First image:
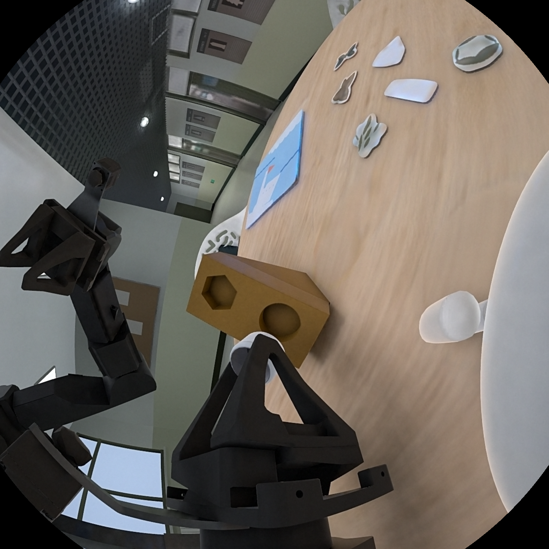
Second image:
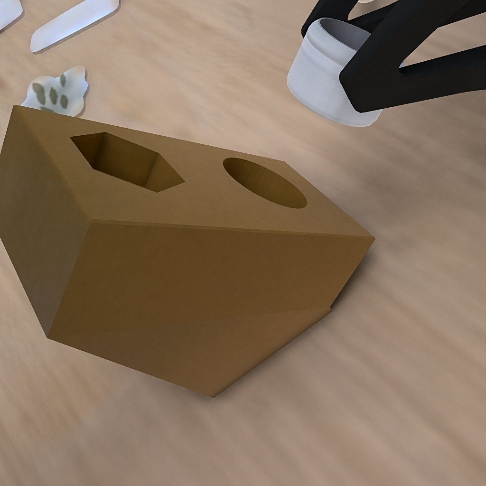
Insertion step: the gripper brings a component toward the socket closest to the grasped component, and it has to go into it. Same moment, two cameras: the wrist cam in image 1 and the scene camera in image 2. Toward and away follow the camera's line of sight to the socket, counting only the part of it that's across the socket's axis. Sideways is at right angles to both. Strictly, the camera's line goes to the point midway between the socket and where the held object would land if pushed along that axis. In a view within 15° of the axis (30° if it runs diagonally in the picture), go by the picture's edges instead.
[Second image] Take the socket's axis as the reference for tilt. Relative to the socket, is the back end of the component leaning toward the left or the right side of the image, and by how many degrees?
Toward the left side, 2 degrees

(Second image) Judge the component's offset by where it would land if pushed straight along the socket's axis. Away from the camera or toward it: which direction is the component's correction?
Away from the camera.

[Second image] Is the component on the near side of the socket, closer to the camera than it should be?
Yes

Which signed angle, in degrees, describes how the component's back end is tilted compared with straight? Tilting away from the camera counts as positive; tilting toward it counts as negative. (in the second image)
-13°

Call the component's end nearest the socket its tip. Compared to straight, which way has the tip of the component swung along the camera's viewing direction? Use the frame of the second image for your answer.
Away from the camera

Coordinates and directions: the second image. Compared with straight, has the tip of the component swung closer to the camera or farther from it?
farther

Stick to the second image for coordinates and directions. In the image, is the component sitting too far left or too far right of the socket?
Right
